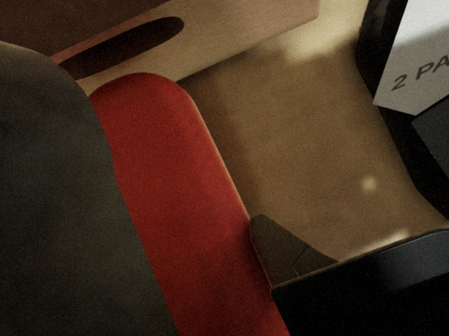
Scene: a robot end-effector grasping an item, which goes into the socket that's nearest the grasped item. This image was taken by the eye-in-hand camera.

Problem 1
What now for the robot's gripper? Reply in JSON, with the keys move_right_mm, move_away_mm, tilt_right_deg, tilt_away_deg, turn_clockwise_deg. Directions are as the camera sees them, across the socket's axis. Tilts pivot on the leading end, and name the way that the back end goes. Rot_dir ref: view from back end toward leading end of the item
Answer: {"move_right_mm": 2.1, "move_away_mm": -15.9, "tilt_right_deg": 2, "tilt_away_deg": 3, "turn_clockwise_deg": 0}
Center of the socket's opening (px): [116, 51]
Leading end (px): [120, 81]
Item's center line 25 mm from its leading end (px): [150, 164]
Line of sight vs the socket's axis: 73°
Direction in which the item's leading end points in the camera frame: [-0.36, -0.92, 0.15]
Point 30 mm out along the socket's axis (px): [161, 161]
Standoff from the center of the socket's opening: 3.3 mm
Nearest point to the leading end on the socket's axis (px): [121, 63]
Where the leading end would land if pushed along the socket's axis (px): [115, 70]
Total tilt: 3°
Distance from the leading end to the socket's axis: 16.1 mm
